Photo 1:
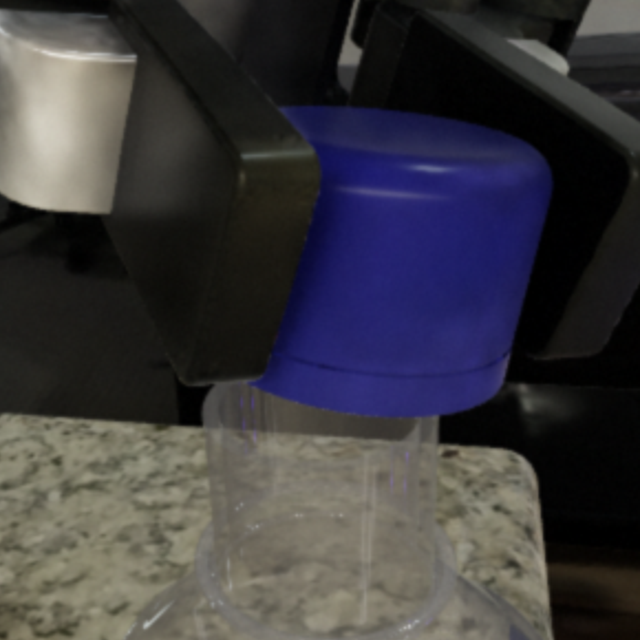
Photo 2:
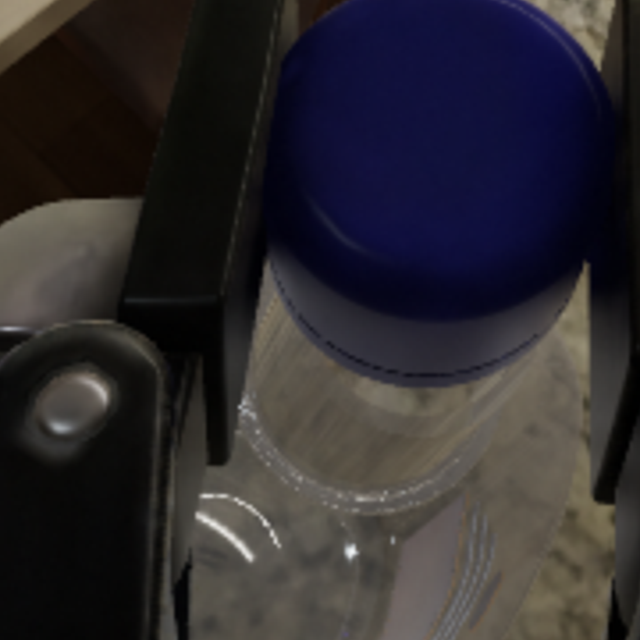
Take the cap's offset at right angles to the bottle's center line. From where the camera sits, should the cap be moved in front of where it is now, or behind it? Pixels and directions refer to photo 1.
behind
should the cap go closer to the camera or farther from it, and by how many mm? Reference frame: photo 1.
farther from the camera, 3 mm
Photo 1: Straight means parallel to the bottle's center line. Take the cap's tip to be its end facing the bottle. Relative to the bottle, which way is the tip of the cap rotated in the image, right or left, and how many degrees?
Left, 9.0 degrees
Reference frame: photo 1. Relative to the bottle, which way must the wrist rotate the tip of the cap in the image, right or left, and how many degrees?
Right, 9.0 degrees
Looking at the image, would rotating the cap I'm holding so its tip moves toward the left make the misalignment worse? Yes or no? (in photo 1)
Yes
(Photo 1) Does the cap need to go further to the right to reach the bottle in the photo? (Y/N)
N
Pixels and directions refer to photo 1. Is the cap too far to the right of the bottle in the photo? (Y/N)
Y
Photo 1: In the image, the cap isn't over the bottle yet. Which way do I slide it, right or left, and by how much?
Left, 3 mm
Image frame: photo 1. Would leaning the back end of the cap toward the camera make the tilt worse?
No
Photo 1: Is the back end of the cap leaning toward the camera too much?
No
